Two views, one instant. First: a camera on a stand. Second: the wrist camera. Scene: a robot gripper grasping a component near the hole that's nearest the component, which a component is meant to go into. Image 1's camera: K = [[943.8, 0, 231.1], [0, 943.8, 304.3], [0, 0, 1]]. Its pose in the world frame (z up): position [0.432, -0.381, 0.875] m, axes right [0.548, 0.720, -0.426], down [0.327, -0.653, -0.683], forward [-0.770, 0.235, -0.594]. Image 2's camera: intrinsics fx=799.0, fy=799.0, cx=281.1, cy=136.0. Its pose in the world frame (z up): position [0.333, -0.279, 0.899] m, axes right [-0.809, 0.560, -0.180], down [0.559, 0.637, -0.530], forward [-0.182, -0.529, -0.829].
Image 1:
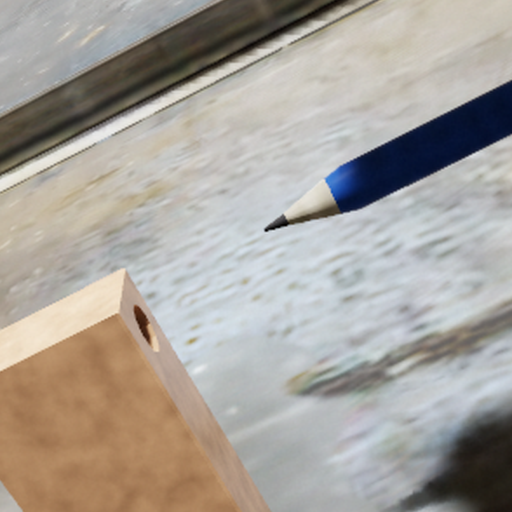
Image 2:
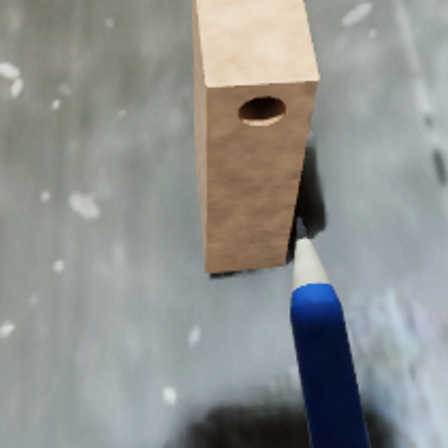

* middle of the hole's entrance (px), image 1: (146, 328)
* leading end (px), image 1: (264, 230)
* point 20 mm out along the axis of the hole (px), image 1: (256, 273)
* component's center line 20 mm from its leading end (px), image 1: (379, 173)
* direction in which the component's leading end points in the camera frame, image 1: [-0.89, 0.44, 0.12]
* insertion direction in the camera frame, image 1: [-0.89, 0.44, 0.14]
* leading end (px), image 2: (298, 218)
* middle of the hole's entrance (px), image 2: (262, 111)
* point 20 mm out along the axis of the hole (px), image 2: (277, 212)
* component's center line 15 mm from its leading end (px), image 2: (315, 311)
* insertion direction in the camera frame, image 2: [-0.14, -0.82, 0.55]
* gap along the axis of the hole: 24.1 mm
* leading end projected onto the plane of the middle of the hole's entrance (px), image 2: (277, 92)
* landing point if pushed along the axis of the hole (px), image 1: (131, 297)
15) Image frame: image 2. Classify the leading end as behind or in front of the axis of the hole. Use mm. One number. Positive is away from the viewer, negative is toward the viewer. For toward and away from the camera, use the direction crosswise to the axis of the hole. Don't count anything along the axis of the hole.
-4.7
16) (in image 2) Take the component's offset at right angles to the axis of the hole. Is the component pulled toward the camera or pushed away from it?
pulled
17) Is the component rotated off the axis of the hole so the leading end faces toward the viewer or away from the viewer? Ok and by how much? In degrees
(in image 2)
1 degree toward
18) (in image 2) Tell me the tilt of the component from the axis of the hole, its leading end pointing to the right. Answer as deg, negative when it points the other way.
-1
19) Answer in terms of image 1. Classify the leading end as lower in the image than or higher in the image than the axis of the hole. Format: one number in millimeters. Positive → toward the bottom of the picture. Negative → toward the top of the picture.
-5.6
